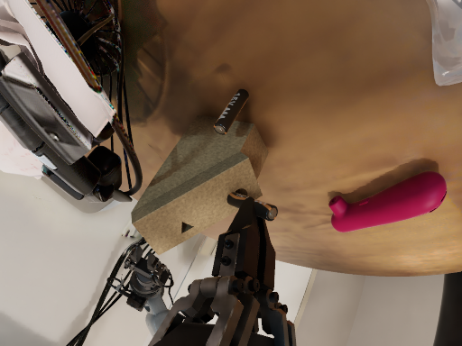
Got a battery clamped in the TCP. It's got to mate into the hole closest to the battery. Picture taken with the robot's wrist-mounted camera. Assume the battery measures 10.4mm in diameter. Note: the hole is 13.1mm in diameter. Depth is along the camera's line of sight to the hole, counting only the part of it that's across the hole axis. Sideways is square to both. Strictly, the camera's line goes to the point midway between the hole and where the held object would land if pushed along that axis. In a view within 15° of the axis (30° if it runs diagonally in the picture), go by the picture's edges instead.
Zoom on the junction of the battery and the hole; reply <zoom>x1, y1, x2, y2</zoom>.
<zoom>180, 160, 280, 260</zoom>
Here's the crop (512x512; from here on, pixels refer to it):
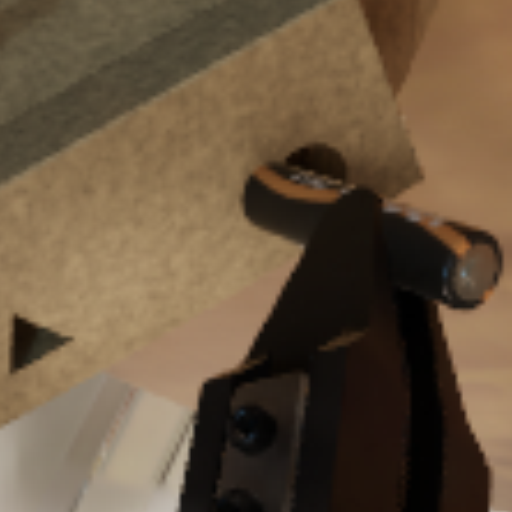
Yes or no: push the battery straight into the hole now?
No. Swing the battery's back end 18 degrees to the left, pivoting on its leading end. Move the battery 6.0 mm to the right and 5.9 mm away from the viewer. Then slide it straight in.
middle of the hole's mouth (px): (309, 182)
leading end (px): (267, 194)
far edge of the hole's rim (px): (331, 207)
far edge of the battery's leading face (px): (286, 215)
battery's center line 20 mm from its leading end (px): (353, 227)
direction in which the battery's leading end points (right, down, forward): [-0.58, -0.14, 0.80]
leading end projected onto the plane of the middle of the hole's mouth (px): (259, 185)
